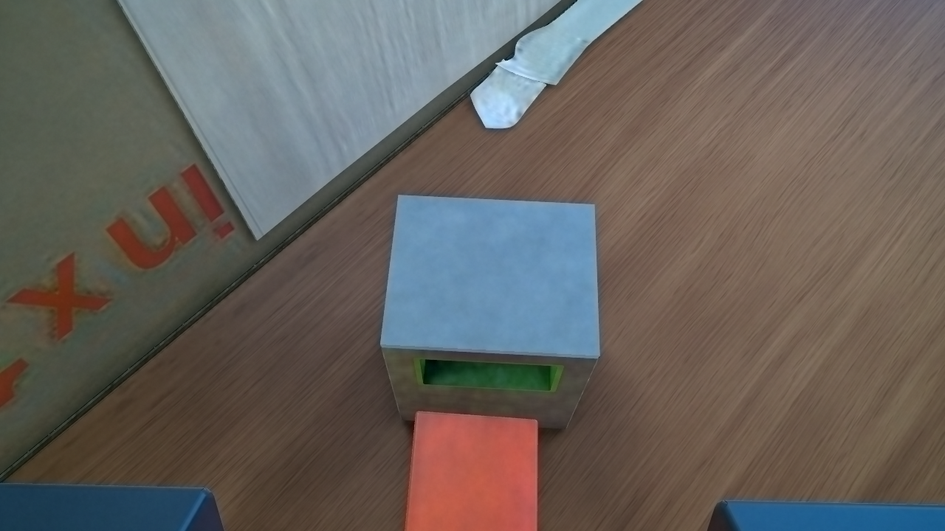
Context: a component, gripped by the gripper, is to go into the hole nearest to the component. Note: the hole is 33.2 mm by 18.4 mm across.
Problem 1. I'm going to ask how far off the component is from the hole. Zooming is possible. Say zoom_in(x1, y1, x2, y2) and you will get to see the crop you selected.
zoom_in(340, 271, 600, 531)
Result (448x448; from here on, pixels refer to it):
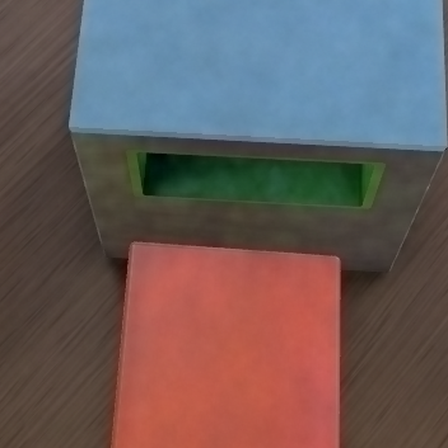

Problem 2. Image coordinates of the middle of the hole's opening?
[253, 180]

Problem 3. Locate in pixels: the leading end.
[232, 262]

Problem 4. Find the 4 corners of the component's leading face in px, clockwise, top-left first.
[130, 240], [341, 255], [326, 283], [129, 269]

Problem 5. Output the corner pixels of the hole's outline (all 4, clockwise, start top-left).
[136, 152], [375, 164], [361, 206], [142, 195]

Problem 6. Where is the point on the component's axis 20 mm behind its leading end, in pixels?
[224, 413]

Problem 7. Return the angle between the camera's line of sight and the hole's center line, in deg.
70°

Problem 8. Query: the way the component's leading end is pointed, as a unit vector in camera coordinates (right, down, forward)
[0.05, -0.87, 0.49]

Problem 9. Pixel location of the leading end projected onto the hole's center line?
[249, 269]

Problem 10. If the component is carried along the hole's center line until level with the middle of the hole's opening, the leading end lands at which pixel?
[236, 172]

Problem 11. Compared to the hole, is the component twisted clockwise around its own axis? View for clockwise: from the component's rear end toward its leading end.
Yes

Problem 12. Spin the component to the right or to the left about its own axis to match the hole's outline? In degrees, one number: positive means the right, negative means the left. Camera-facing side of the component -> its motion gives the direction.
-4

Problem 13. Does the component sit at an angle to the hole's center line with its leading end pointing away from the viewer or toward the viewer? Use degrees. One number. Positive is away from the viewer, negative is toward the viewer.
1

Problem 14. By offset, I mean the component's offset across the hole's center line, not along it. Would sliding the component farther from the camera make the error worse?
No
